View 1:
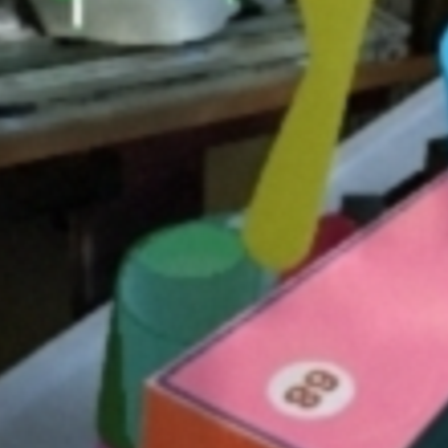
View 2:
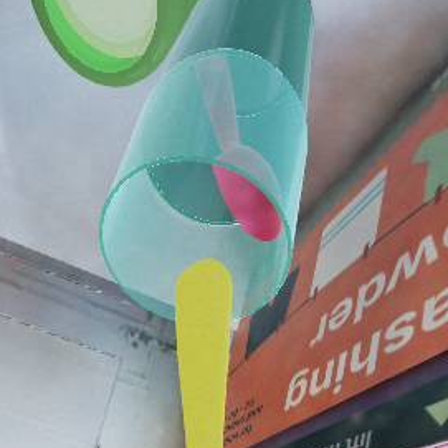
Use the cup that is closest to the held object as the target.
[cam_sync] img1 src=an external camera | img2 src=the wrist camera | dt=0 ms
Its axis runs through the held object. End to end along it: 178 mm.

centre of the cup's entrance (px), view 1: (250, 273)
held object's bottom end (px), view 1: (272, 269)
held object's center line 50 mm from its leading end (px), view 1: (302, 160)
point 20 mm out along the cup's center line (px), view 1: (252, 227)
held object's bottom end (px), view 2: (207, 259)
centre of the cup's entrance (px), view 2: (191, 256)
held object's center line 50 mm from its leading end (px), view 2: (204, 362)
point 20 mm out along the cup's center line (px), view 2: (181, 292)
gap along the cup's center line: 2.0 mm
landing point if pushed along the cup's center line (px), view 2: (208, 256)
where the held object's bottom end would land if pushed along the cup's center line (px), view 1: (272, 274)

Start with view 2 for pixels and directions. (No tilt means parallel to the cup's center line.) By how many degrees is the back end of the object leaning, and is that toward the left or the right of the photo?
11°, toward the right.

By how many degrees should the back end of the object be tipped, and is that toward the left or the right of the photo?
11°, toward the left.

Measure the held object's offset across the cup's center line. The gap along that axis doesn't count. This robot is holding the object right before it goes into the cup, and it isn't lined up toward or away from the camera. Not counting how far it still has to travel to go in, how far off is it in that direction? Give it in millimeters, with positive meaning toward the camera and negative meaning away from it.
+2.6 mm

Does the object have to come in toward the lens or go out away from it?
out

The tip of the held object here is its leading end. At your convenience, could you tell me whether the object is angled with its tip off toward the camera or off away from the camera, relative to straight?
Toward

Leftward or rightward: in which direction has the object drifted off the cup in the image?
Rightward

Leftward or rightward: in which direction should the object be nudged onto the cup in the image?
Leftward

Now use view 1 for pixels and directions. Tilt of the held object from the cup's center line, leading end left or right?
left

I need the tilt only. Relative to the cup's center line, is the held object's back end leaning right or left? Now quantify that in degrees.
right, 9°
